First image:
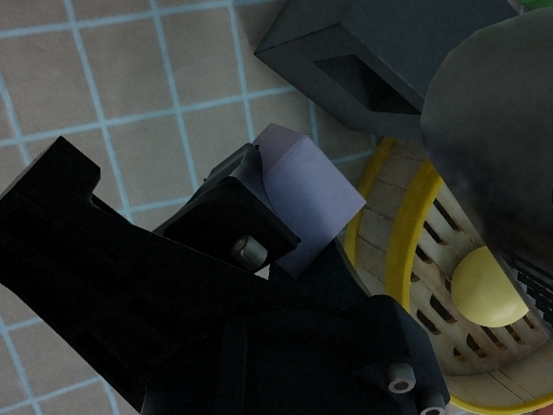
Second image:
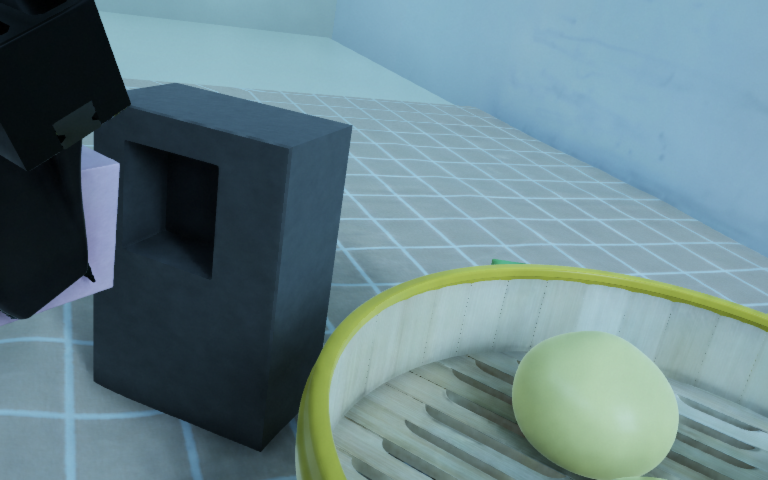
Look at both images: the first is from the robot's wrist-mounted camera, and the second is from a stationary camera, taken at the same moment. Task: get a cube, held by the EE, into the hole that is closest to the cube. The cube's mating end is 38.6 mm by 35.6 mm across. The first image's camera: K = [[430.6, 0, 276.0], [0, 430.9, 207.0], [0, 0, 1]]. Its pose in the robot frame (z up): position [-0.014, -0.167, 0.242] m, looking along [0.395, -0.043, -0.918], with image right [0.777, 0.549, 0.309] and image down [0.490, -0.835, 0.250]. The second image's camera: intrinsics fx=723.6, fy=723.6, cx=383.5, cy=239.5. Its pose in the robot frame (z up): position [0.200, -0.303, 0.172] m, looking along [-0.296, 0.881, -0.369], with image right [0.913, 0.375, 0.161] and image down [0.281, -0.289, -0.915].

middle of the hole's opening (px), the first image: [363, 86]
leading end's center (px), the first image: [317, 158]
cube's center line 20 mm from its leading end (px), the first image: [281, 197]
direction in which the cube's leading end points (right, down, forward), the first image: [0.68, -0.74, 0.04]
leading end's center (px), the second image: [77, 204]
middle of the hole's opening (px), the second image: [168, 210]
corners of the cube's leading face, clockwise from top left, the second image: [41, 121], [123, 162], [114, 287], [37, 241]
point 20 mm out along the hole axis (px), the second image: [127, 226]
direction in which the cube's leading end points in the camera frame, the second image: [0.53, -0.23, 0.82]
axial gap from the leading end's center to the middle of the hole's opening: 36.0 mm
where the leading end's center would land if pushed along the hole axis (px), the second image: [158, 177]
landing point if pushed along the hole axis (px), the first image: [369, 79]
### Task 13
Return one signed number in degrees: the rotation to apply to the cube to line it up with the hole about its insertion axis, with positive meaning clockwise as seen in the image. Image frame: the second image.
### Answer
-4
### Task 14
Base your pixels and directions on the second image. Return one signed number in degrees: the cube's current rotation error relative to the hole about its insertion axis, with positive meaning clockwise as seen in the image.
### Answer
4
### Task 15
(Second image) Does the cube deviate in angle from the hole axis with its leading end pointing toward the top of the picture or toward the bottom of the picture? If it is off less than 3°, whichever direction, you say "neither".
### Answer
down
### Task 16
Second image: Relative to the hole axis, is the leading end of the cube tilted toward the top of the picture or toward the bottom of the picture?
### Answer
down
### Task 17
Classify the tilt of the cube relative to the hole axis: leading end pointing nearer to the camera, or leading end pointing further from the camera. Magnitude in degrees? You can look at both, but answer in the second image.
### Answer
nearer, 9°
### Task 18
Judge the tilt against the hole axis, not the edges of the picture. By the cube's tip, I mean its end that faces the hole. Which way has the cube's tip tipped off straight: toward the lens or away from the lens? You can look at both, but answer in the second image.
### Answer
Toward the lens, by 9°.
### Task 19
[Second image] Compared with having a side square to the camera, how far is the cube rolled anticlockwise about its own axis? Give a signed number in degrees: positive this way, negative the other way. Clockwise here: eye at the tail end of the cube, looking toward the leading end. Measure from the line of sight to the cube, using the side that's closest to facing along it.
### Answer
-28
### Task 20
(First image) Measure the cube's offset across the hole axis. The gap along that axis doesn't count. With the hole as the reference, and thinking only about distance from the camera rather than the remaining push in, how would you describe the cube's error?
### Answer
Closer to the camera than the target
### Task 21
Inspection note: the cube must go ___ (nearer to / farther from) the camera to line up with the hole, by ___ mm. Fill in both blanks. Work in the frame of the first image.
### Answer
Farther from, 11.2 mm
